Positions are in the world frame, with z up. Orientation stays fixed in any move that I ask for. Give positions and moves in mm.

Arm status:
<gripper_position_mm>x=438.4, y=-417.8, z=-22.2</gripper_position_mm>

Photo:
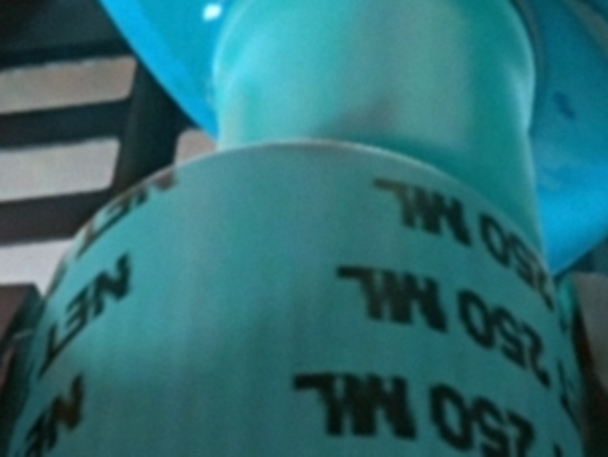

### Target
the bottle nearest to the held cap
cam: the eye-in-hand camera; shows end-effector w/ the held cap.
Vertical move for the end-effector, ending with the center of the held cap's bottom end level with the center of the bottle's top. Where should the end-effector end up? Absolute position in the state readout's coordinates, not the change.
x=438.4, y=-417.8, z=-27.8
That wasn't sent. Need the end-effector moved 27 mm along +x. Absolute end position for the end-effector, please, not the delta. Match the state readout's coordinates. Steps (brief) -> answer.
Now at x=438.4, y=-417.8, z=-22.2
Move by x=27.0, y=0.0, z=0.0
x: 438.4 + 27.0 = 465.4
y: -417.8 + 0.0 = -417.8
z: -22.2 + 0.0 = -22.2
=> x=465.4, y=-417.8, z=-22.2
